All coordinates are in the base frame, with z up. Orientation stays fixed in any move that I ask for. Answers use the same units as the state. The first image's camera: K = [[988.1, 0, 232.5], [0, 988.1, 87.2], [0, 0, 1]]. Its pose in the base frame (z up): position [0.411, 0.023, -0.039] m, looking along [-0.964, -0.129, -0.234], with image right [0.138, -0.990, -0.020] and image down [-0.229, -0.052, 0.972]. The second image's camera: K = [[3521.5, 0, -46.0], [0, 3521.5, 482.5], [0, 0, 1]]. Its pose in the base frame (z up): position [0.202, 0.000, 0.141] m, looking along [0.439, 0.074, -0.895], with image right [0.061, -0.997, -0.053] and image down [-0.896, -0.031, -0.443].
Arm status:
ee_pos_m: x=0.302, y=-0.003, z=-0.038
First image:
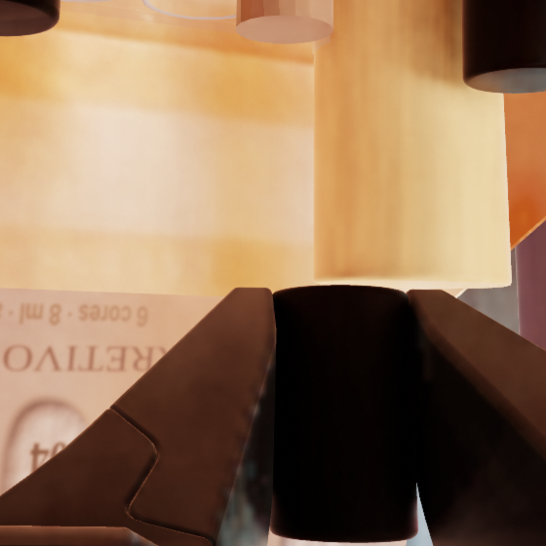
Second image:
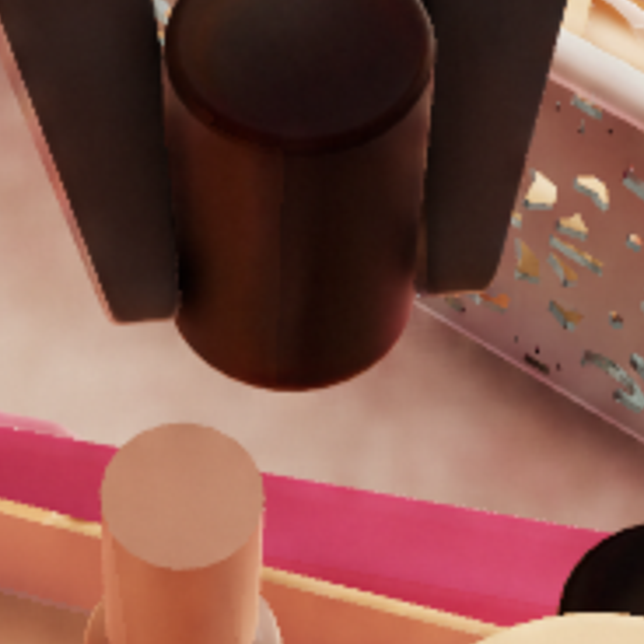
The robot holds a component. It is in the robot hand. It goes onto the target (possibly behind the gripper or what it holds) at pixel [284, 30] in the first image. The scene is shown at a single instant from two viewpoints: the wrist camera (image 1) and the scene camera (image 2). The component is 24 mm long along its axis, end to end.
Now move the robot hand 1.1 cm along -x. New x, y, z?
x=0.291, y=-0.003, z=-0.038
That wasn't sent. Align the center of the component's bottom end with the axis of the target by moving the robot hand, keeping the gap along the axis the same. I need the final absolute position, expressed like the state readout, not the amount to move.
x=0.302, y=0.003, z=-0.038
